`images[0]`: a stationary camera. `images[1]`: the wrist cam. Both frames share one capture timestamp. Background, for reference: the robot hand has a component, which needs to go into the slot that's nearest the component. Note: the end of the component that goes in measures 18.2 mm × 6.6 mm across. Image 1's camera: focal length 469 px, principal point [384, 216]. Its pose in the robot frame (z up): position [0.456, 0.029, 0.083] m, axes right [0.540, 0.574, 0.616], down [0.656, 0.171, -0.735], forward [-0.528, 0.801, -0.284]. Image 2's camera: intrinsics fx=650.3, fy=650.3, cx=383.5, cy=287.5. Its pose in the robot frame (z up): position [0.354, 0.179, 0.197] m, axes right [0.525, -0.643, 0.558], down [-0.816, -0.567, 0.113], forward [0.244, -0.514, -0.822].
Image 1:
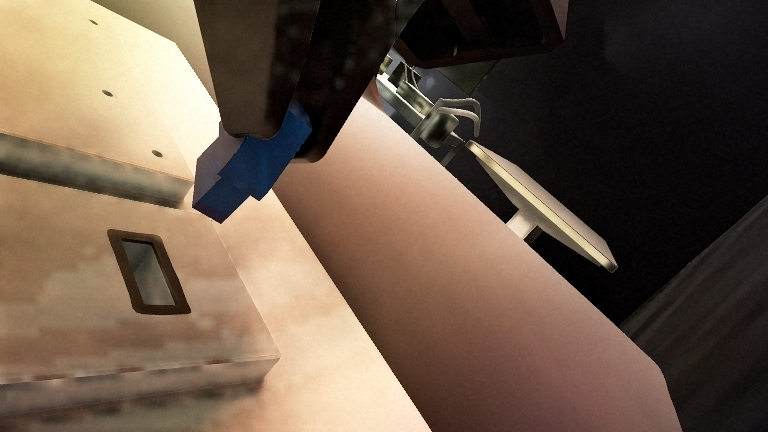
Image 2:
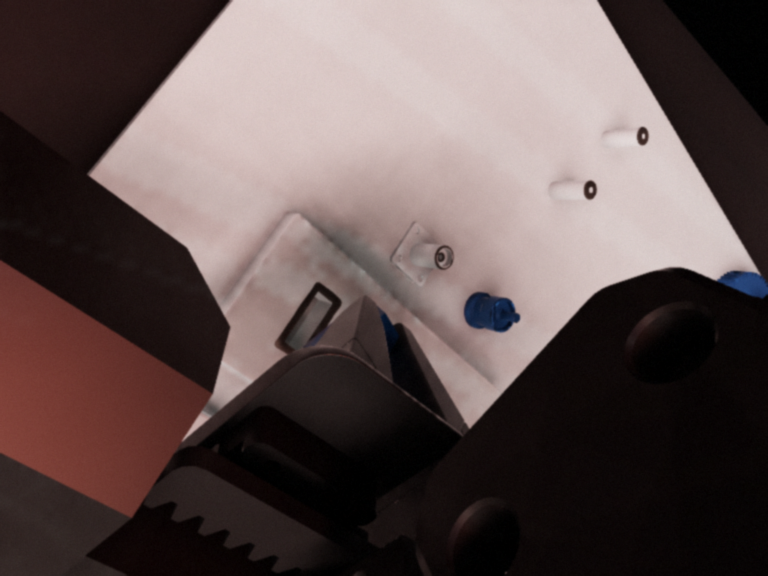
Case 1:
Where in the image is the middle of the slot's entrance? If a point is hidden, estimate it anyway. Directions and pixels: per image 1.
[149, 270]
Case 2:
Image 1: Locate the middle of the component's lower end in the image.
[208, 189]
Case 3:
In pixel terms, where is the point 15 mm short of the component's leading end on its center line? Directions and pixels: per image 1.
[255, 141]
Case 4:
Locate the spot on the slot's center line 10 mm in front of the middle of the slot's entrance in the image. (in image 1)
[171, 237]
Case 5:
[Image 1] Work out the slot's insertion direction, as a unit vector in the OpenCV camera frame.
[-0.62, 0.74, 0.28]
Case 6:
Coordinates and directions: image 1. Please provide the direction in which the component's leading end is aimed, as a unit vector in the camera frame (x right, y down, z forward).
[-0.73, 0.63, 0.26]
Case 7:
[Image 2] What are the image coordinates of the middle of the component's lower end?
[332, 336]
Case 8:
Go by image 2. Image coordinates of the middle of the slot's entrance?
[309, 322]
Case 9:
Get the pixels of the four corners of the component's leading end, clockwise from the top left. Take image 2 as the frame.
[303, 346], [349, 308], [360, 326], [315, 365]
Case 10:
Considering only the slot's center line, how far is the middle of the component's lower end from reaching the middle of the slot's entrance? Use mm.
21.7 mm
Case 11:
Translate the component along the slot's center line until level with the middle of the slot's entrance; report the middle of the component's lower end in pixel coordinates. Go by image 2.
[298, 324]
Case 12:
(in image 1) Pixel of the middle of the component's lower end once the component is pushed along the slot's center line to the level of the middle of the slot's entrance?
[158, 263]
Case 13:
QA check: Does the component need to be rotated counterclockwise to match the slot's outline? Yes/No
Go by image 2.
Yes
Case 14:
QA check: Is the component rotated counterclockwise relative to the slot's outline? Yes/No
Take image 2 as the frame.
No
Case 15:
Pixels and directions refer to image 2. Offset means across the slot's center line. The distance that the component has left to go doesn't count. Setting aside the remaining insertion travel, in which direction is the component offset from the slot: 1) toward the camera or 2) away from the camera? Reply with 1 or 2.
1
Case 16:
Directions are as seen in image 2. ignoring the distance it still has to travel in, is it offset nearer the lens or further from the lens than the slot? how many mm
nearer the lens, 3.5 mm
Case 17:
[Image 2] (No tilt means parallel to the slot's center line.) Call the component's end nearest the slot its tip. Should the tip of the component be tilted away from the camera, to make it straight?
No
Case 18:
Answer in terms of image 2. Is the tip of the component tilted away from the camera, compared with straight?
Yes
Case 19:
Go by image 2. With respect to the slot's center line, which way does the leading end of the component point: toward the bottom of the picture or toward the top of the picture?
Down
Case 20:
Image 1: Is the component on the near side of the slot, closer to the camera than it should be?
No
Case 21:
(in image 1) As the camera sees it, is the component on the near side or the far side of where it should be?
the far side
